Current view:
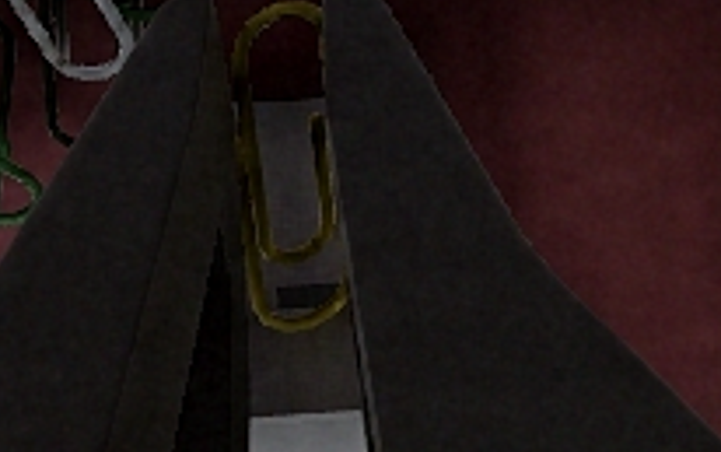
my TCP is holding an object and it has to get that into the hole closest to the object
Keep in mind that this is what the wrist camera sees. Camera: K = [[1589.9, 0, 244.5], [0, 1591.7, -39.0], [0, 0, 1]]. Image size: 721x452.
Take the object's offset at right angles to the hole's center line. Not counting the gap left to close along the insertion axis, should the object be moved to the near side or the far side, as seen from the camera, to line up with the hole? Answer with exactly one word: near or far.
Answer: far
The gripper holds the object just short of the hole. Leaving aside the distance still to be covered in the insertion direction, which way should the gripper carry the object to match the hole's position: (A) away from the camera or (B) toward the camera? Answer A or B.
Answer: A
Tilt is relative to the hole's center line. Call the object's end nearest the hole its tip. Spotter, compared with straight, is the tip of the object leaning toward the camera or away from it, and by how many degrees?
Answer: Toward the camera, 5°
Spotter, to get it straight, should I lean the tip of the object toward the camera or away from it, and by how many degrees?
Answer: Away from the camera, 5°
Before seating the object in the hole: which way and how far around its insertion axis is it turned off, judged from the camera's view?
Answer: counterclockwise 21°
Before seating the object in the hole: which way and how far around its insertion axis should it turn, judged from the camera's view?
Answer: clockwise 21°
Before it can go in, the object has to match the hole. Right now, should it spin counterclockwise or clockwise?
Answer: clockwise
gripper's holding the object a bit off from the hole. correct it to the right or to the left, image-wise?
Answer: to the right
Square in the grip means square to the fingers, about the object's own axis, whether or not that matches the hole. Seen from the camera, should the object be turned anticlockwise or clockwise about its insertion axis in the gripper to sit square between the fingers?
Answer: Clockwise
